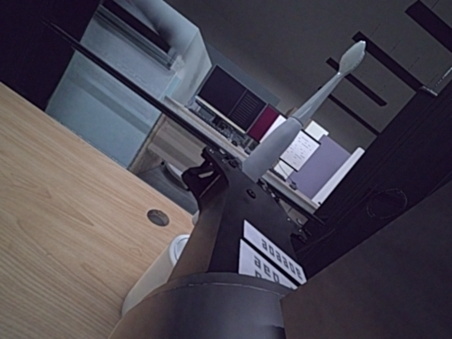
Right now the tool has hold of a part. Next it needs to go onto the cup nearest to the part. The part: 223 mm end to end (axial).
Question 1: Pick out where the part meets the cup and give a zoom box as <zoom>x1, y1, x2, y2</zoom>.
<zoom>120, 190, 250, 320</zoom>
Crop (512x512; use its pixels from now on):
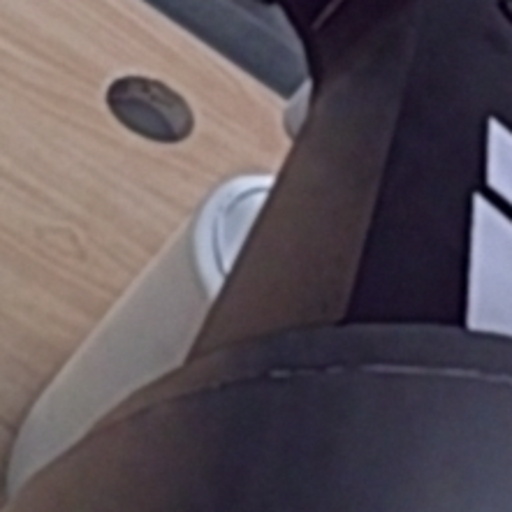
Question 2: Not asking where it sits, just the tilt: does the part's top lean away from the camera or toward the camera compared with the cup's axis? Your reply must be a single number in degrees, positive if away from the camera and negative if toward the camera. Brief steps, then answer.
If it were straight, the part would be seen about 60° from end-on
It's seen about 62° from end-on
Its top leans 62 - 60 = 2° away from the camera, so its leading end points toward the camera
Final answer: +2
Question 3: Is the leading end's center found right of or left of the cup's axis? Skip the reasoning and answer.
left
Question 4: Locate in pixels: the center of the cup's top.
[301, 264]
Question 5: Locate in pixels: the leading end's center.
[314, 138]
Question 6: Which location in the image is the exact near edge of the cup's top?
[248, 341]
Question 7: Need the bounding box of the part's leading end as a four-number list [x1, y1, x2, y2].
[279, 105, 348, 174]
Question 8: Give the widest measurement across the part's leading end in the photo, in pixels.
88 px
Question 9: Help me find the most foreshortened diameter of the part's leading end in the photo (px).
43 px
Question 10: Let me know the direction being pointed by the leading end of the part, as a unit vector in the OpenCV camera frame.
[-0.66, 0.73, 0.16]
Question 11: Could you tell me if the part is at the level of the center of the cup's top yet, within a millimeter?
no
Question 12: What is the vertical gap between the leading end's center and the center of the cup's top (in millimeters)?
31.8 mm
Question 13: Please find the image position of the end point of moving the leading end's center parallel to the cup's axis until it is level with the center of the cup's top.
[252, 220]
